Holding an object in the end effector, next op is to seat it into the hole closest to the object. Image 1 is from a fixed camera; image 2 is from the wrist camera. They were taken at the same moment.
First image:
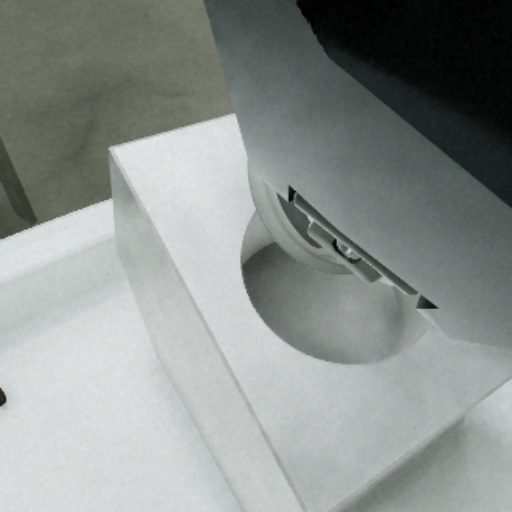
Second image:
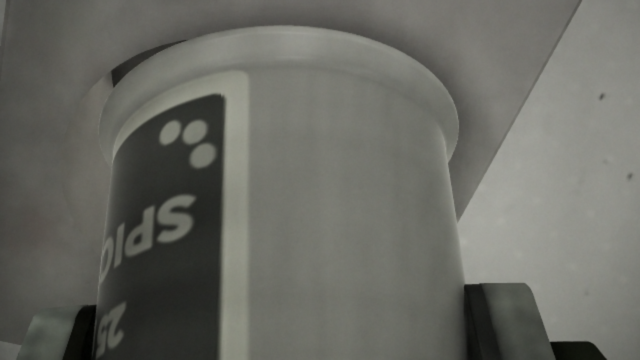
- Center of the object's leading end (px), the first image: [337, 177]
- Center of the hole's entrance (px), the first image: [351, 260]
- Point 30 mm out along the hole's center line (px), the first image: [391, 198]
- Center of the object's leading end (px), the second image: [280, 134]
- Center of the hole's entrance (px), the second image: [226, 189]
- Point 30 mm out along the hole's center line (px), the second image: [208, 335]
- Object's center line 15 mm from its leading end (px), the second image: [283, 240]
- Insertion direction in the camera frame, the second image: [-0.04, -0.55, 0.83]
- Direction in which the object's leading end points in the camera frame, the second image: [-0.04, -0.86, 0.51]
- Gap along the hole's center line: 0.0093 m
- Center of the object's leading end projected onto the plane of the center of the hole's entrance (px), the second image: [281, 101]
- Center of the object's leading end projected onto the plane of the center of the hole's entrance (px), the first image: [327, 196]
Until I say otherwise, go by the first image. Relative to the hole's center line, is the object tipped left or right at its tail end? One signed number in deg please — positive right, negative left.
25
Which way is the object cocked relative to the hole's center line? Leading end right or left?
Left
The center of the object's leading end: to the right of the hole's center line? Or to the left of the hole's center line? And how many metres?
Left, 0.0119 m
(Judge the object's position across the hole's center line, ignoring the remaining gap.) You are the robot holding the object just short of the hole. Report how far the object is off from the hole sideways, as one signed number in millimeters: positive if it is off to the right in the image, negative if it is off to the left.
-11.9 mm
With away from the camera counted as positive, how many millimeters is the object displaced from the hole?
12.1 mm
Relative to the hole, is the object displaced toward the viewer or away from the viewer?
Away from the viewer
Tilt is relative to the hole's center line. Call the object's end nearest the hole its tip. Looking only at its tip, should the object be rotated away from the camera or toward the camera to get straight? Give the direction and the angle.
Toward the camera, 6°
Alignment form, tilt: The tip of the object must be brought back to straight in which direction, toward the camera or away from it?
The tip must be brought back 6° toward the camera.
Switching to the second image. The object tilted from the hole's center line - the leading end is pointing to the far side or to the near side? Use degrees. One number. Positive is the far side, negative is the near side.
-26
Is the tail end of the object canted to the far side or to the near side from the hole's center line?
Far side
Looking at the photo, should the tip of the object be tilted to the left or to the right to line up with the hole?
To the right.
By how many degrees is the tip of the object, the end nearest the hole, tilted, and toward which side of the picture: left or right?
3° to the left
